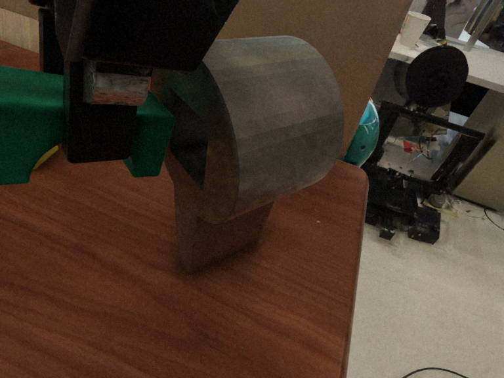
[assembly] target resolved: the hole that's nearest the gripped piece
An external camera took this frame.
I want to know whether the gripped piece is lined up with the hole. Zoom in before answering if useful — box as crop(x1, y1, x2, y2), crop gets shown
crop(0, 0, 310, 310)
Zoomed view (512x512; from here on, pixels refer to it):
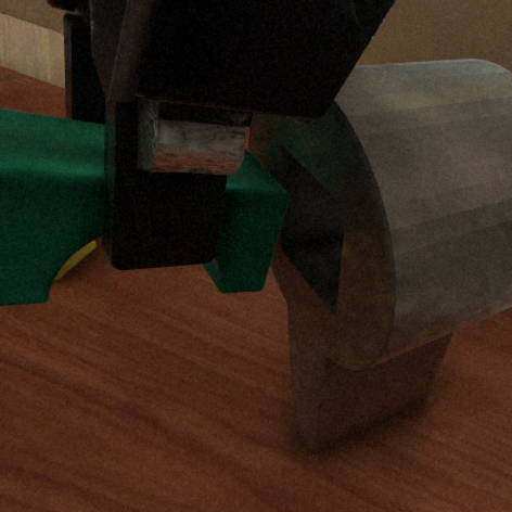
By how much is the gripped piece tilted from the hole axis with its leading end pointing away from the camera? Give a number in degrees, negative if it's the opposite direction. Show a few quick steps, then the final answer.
If it were straight, the gripped piece would be seen about 72° from end-on
It's seen about 63° from end-on
Its rear end leans 72 - 63 = 9° toward the camera, so its leading end points away from the camera
Final answer: 9
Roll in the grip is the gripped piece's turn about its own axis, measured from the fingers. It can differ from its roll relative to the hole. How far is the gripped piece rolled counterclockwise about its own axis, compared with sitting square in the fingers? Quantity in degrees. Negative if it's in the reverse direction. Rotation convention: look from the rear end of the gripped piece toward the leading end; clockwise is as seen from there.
1
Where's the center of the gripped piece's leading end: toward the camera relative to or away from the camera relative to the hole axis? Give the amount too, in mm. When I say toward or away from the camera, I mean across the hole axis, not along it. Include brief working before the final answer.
Leading end at (254, 218), hole at (308, 232)
Gap along the axis ≈ 6.4 mm
Pushed straight in, it lands at (276, 213)
Its miss has a component of 26.3 px away from the camera
Scale that way ≈ 1.41 px/mm
Offset = 26.3 / 1.41 = 18.7 mm
Final answer: away, 18.7 mm
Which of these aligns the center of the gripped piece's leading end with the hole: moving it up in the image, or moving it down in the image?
down
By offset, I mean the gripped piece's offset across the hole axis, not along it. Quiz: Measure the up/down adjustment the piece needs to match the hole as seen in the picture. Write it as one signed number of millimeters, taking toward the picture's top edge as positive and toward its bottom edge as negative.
-6.6 mm
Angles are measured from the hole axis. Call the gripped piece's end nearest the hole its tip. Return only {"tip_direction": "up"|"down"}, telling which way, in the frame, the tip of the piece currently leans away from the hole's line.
{"tip_direction": "down"}
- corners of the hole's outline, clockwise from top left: (280, 142), (345, 209), (335, 318), (280, 249)
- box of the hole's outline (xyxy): [280, 142, 345, 318]
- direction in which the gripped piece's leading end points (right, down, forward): [0.71, -0.08, 0.70]
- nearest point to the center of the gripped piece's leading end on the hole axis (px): (285, 238)
